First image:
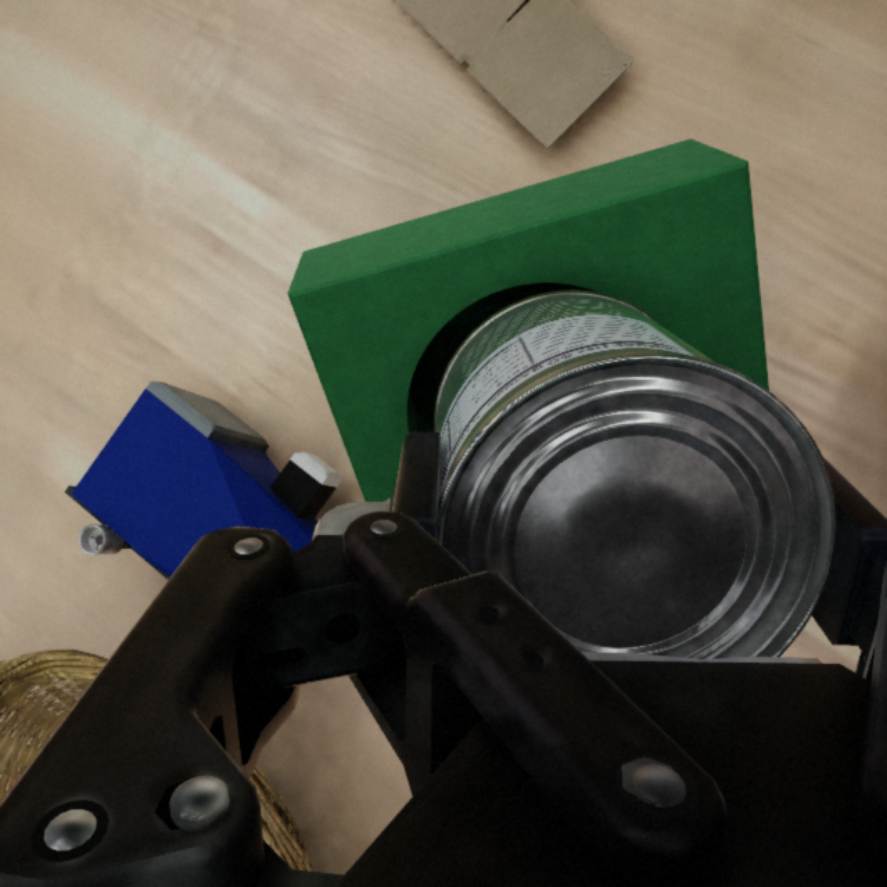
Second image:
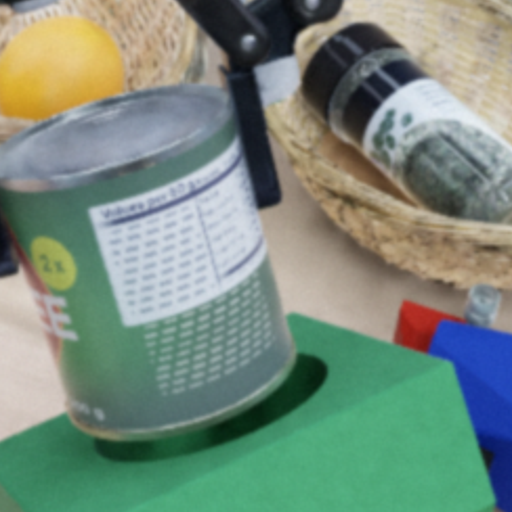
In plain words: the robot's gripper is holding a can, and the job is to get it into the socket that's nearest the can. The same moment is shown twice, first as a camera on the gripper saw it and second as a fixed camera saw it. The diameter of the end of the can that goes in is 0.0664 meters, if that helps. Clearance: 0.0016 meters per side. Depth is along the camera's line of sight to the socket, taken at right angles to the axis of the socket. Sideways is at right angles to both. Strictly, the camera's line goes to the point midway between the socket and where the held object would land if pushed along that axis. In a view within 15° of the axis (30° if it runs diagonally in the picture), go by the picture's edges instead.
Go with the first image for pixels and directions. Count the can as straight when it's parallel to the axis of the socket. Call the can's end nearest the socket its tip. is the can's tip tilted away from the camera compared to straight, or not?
yes
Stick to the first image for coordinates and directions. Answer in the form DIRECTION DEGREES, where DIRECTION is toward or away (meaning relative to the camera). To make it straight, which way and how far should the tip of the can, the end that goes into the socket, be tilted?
toward 9
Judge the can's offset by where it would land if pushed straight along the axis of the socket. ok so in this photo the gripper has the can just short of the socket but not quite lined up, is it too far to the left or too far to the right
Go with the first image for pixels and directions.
too far to the right
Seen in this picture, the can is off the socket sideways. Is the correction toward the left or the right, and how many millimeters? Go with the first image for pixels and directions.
Toward the left, 5 mm
